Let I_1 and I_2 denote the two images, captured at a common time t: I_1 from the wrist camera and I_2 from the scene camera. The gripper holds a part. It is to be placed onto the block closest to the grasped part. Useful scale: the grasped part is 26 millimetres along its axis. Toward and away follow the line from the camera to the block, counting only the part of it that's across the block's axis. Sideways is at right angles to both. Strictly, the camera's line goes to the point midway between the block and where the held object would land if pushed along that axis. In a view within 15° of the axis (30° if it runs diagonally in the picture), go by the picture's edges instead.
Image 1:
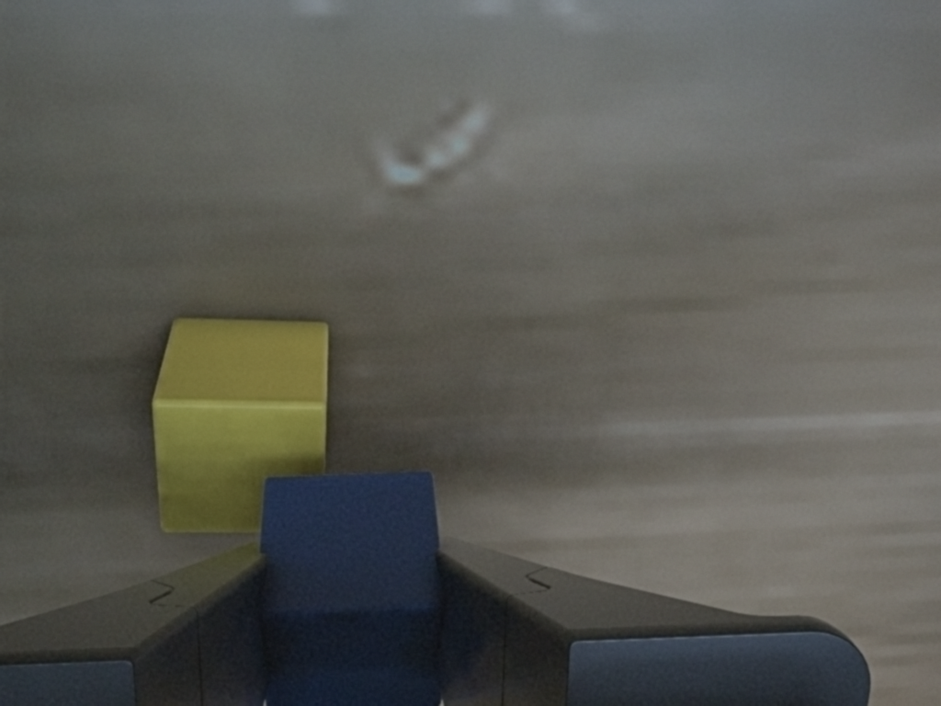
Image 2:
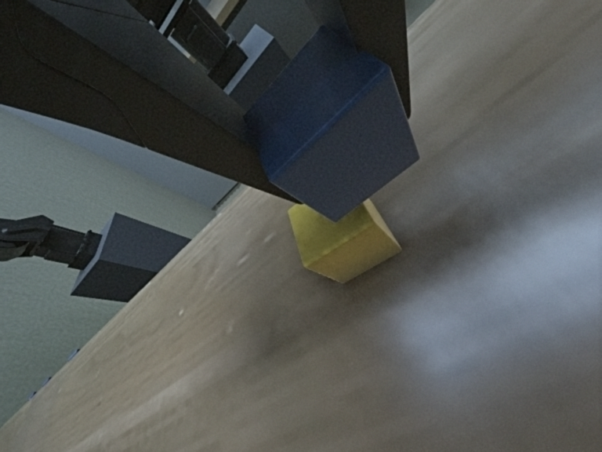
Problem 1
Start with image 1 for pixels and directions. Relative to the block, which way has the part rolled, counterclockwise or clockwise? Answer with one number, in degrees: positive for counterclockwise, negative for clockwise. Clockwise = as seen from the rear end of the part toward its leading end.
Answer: 3

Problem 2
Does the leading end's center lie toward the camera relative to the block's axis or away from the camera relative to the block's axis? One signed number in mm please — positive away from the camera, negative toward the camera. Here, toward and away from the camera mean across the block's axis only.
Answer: 0.8

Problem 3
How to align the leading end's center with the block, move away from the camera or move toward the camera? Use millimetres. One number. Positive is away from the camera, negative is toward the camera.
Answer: -0.8

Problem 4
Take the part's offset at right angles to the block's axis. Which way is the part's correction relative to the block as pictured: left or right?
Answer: Left

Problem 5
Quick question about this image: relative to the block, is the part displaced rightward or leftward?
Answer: It's displaced rightward.

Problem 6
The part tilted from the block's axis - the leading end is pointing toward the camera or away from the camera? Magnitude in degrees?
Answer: toward, 7 deg
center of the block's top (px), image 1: [241, 472]
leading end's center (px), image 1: [351, 525]
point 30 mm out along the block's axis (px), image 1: [224, 603]
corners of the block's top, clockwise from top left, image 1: [149, 401], [327, 404], [323, 535], [160, 535]
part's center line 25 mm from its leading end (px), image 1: [353, 659]
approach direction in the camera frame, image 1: [-0.10, -0.53, 0.84]
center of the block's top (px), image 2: [322, 215]
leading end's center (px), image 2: [352, 165]
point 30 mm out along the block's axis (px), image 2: [257, 166]
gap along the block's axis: 11.6 mm
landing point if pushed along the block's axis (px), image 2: [369, 185]
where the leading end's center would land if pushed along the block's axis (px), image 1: [350, 480]

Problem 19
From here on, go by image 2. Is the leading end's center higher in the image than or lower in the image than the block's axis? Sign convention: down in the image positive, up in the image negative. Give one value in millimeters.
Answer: -17.1

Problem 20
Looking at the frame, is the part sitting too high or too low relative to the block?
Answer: Too high
